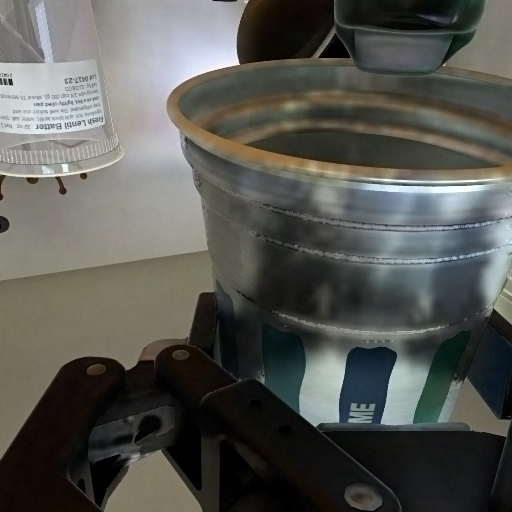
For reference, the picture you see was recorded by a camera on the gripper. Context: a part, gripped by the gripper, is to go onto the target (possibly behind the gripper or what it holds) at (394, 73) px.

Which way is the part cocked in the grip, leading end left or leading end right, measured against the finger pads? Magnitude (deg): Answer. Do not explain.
0°
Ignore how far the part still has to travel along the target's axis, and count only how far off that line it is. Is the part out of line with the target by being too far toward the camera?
No
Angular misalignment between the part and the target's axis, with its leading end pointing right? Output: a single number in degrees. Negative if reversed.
1
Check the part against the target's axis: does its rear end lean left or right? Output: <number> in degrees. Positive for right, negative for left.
-1
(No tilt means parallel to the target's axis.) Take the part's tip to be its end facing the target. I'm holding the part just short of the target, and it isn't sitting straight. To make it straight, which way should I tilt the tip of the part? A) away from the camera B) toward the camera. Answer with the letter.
A
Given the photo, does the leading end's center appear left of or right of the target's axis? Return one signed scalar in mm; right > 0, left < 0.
-4.6
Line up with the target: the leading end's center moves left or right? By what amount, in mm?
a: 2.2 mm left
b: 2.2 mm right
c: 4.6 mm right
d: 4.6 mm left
c
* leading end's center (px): (370,94)
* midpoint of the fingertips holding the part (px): (331,309)
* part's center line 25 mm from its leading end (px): (357,191)
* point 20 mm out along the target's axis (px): (381,159)
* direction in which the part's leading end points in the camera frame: [0.02, -0.85, -0.53]
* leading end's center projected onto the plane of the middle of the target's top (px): (373,70)
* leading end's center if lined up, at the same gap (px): (390,98)
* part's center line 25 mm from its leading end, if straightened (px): (358,194)
